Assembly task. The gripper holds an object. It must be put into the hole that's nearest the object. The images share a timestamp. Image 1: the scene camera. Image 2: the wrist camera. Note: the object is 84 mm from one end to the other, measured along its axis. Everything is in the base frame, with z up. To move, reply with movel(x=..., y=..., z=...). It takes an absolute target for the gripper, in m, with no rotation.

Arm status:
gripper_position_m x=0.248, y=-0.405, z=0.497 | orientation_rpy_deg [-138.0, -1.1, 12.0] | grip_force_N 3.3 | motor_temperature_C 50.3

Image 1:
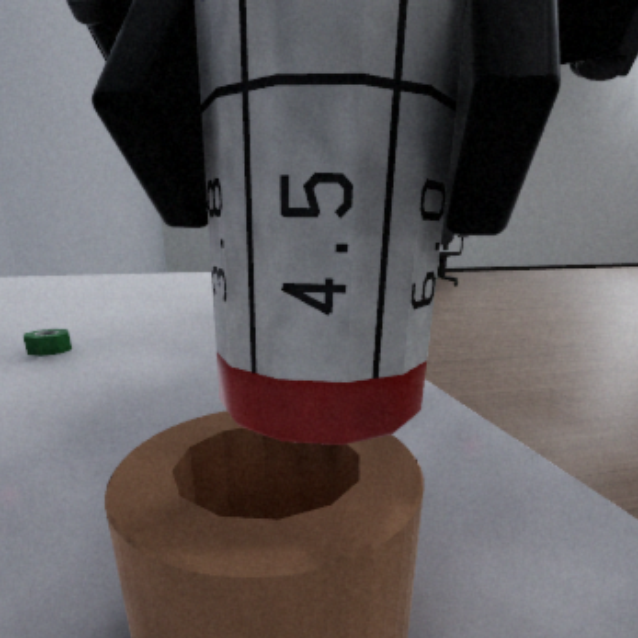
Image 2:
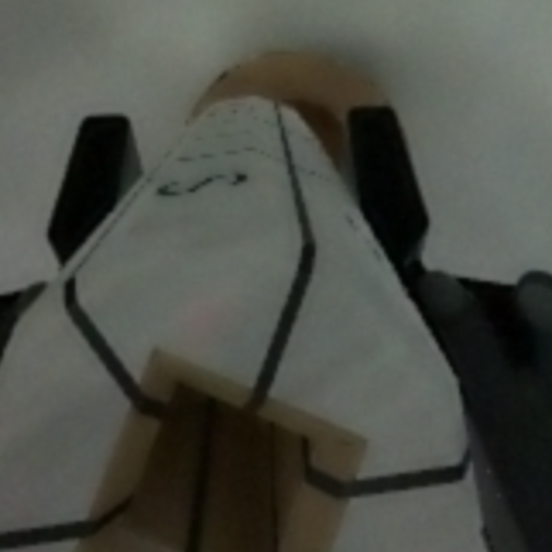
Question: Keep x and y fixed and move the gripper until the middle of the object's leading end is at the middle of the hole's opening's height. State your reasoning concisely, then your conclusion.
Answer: Now at x=0.248, y=-0.405, z=0.497
Move by x=0.000, y=0.000, z=-0.014
x: 0.248 + 0.000 = 0.248
y: -0.405 + 0.000 = -0.405
z: 0.497 - 0.014 = 0.483
So: movel(x=0.248, y=-0.405, z=0.483)

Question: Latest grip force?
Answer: 3.3 N
